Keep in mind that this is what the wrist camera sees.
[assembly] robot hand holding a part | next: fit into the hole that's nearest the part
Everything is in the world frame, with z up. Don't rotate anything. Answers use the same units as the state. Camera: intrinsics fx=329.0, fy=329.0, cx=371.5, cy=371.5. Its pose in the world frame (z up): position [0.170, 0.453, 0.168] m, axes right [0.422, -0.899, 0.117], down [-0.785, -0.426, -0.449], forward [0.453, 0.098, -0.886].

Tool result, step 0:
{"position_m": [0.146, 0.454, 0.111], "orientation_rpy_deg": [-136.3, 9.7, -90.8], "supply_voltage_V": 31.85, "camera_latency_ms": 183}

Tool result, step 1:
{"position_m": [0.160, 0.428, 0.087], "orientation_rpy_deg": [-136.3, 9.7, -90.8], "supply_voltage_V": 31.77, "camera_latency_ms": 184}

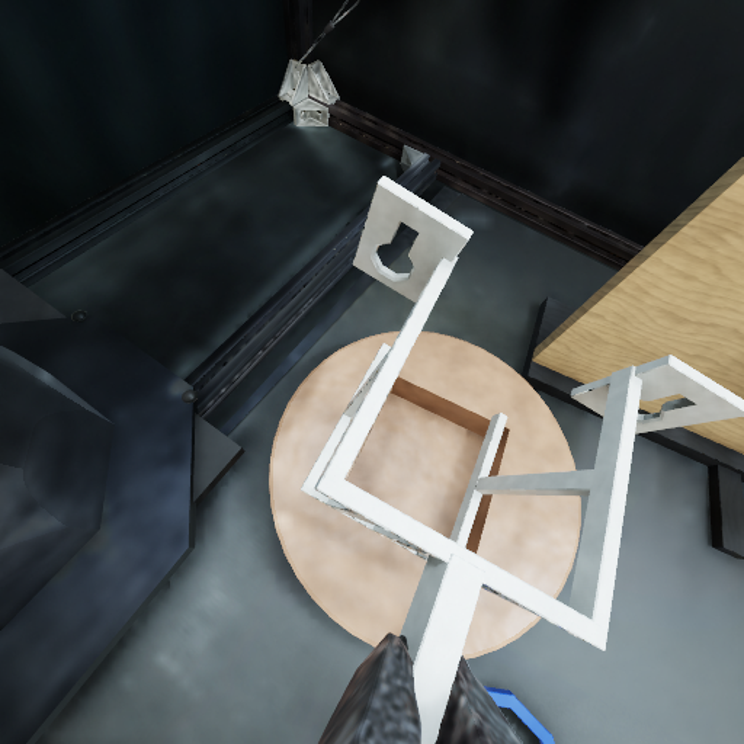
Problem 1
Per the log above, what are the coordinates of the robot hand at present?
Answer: [0.160, 0.428, 0.087]
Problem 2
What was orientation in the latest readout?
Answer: [-136.3, 9.7, -90.8]
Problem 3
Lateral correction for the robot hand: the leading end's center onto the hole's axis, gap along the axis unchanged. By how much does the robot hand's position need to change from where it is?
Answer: [0.011, -0.016, 0.000]
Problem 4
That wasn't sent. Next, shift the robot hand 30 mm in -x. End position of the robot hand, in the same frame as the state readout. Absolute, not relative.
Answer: [0.130, 0.428, 0.087]
